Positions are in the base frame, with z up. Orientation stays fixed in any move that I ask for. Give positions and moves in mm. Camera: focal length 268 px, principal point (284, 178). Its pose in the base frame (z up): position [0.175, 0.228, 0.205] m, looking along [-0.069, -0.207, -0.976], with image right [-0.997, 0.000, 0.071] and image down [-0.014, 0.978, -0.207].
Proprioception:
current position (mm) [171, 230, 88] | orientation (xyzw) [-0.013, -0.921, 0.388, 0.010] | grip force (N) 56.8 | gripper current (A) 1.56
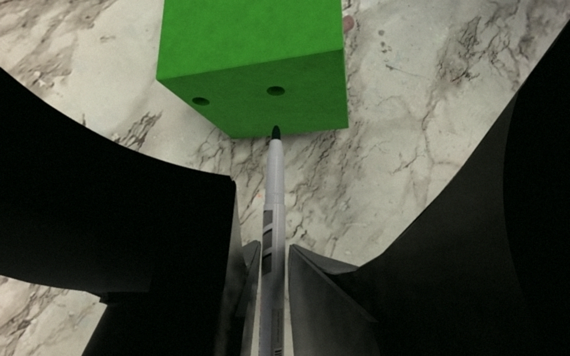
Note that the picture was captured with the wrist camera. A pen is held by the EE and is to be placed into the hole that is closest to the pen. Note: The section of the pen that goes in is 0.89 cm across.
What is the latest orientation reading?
[-0.013, -0.921, 0.388, 0.010]
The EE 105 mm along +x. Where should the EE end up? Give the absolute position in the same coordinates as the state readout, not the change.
[276, 230, 88]
